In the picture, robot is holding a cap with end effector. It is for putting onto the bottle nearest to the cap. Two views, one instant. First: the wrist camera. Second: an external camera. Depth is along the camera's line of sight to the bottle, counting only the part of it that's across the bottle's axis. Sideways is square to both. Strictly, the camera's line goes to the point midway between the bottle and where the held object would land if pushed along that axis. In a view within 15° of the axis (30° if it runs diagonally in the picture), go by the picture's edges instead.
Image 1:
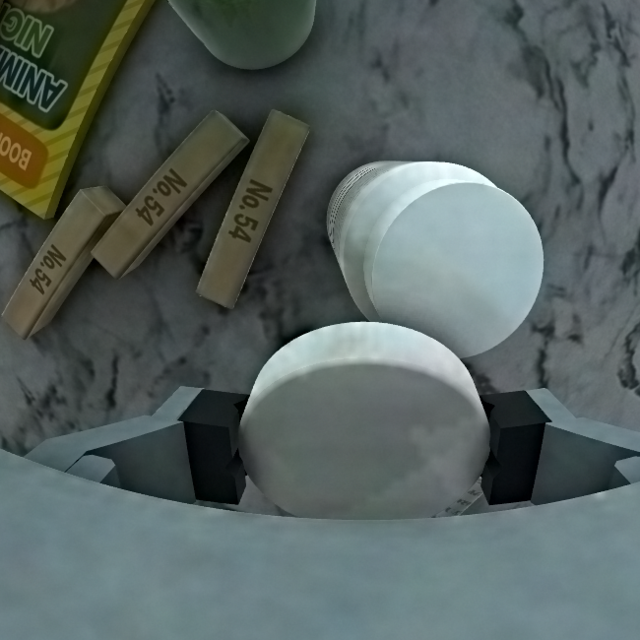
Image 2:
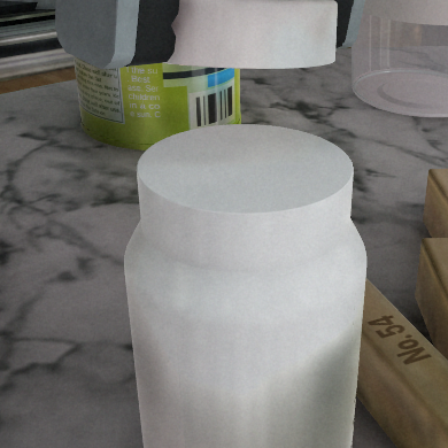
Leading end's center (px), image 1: (364, 419)
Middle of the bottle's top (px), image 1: (464, 275)
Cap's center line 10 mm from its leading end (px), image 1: (364, 451)
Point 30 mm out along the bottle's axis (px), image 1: (529, 321)
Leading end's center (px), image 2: (230, 55)
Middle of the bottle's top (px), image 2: (247, 163)
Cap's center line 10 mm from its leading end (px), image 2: (230, 8)
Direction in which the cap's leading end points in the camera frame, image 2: [-0.05, 0.94, 0.34]
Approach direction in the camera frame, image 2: [-0.06, 0.86, 0.51]
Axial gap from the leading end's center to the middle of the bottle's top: 10.2 mm
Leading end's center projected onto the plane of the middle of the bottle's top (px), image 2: (231, 98)
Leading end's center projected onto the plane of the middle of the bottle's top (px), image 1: (357, 395)

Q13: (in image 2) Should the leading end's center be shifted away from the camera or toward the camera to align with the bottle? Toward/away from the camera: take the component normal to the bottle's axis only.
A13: Toward

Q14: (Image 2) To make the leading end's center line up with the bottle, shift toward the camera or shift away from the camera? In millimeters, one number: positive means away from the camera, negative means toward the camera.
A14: -36.0

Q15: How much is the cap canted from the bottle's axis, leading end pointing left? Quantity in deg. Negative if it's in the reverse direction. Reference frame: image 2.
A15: 1

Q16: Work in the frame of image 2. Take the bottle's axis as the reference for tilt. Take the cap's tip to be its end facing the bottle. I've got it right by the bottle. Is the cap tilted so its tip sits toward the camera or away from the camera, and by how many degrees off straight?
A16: Tip toward the camera, 10°

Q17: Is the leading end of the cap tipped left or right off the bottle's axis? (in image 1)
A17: Right
